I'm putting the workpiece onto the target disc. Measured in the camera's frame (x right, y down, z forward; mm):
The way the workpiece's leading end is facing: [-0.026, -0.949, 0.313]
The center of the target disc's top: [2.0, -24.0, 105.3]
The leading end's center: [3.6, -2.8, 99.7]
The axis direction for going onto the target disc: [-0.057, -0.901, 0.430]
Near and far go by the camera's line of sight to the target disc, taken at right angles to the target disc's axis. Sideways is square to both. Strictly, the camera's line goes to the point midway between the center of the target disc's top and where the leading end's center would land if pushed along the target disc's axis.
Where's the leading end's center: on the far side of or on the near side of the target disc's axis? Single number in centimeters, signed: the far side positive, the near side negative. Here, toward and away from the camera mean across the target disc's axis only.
0.41
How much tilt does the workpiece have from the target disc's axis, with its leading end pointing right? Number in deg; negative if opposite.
2
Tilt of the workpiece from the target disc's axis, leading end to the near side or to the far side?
near side
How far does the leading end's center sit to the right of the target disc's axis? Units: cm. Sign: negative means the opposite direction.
0.01
